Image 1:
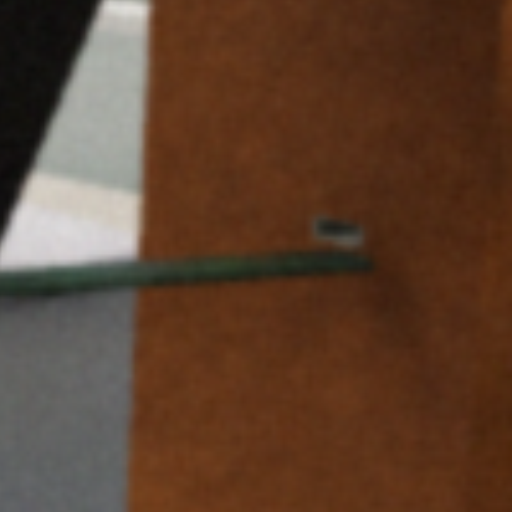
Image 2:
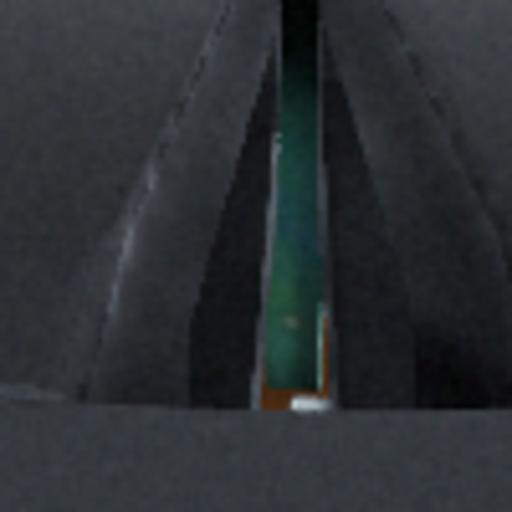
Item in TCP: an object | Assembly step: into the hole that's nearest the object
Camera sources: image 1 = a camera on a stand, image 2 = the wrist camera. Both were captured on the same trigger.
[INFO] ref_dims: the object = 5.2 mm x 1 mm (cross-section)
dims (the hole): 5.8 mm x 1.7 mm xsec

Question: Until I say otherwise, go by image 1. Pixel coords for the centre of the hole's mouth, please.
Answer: (338,231)

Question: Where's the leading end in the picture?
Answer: (355,259)

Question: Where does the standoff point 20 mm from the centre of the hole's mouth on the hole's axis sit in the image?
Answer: (144,244)

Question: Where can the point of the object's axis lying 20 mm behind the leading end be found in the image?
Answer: (160,272)

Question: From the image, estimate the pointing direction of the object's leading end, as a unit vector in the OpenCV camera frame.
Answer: [0.80, -0.12, 0.59]

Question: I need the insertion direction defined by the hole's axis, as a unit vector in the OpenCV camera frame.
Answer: [0.80, -0.12, 0.59]

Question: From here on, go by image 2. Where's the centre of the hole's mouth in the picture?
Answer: (325,405)

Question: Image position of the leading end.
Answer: (292,385)

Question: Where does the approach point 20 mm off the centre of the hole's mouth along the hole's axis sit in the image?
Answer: (330,257)

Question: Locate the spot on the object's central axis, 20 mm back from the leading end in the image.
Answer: (295,236)

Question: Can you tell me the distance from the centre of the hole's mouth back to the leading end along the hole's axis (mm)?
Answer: 0.6 mm

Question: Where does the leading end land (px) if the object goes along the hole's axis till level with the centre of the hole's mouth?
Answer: (292,389)

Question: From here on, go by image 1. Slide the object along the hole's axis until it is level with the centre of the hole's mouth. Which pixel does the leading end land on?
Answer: (360,259)

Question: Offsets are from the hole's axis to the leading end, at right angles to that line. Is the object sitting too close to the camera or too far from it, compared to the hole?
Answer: Too close

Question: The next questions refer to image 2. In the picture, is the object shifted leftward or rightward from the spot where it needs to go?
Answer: It's shifted leftward.
